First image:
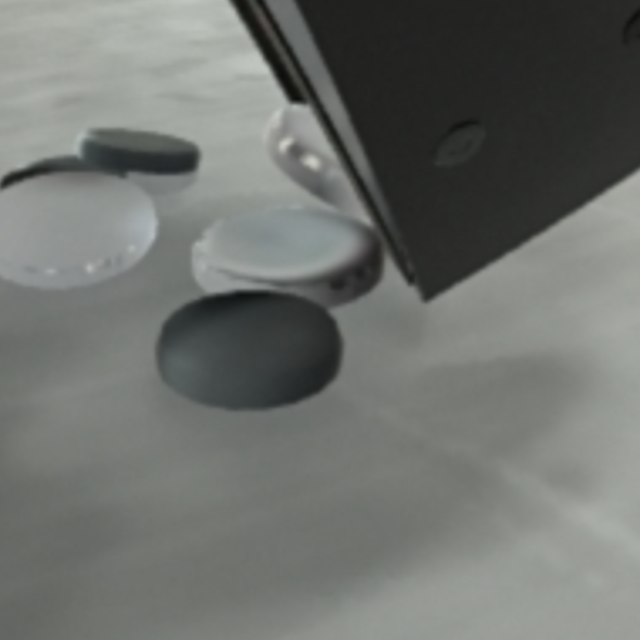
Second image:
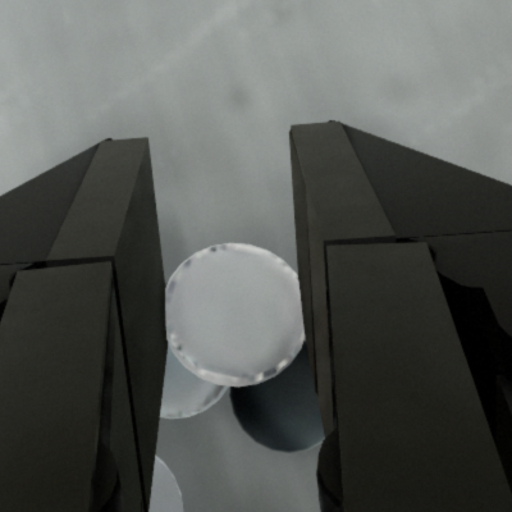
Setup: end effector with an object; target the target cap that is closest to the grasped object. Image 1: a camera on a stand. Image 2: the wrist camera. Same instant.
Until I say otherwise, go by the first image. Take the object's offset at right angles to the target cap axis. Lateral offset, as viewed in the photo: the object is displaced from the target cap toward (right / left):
Right
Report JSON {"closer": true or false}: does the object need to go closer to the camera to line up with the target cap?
{"closer": false}
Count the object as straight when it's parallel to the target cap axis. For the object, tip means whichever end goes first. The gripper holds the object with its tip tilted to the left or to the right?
The tip is tilted to the left.
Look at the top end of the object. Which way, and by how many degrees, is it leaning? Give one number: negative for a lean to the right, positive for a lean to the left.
-24°
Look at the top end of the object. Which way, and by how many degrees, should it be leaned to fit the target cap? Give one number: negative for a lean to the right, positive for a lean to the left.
+24°
